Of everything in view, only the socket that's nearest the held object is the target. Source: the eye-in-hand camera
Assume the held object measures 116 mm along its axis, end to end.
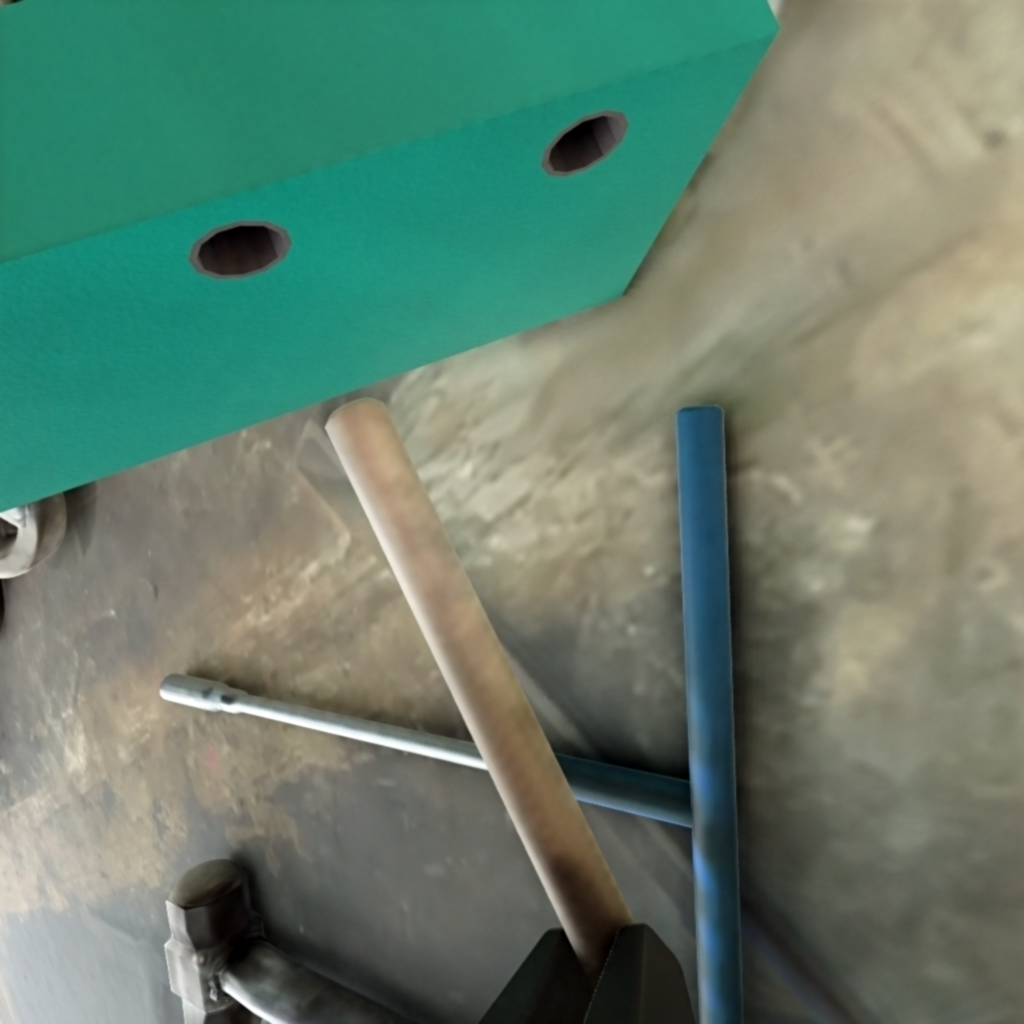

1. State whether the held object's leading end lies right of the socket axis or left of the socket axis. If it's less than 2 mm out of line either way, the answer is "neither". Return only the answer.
right

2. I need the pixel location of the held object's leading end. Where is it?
[351, 409]

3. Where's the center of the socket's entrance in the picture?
[241, 251]

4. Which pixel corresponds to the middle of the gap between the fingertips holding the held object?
[613, 945]

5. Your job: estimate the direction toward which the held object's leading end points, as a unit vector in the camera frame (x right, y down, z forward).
[-0.44, -0.89, 0.07]

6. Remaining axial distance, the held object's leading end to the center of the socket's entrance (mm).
30.3 mm

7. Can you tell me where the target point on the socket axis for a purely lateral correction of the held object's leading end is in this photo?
[307, 424]

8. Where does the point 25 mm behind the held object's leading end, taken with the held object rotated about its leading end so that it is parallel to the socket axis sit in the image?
[408, 556]

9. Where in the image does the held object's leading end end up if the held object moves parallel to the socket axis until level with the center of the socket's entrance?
[285, 238]
